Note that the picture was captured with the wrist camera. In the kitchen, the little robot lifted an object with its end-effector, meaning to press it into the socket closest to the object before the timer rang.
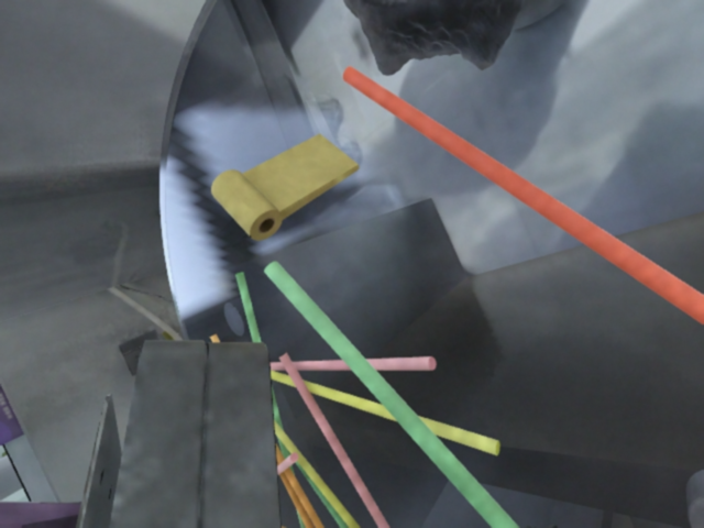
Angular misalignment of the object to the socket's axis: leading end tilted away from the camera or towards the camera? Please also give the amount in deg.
8 deg towards
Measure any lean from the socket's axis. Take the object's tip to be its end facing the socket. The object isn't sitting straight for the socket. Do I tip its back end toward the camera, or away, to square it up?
Toward
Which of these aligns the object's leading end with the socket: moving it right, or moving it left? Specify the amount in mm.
9.5 mm right
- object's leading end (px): [270, 266]
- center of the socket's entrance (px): [266, 225]
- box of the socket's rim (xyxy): [259, 218, 273, 232]
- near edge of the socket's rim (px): [263, 221]
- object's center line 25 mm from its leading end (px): [315, 316]
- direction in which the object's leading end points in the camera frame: [-0.68, -0.70, 0.21]
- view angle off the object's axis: 69 deg
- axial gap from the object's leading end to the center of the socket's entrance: 15.9 mm
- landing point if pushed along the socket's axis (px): [246, 239]
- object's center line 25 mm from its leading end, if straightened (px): [314, 314]
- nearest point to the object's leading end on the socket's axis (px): [291, 251]
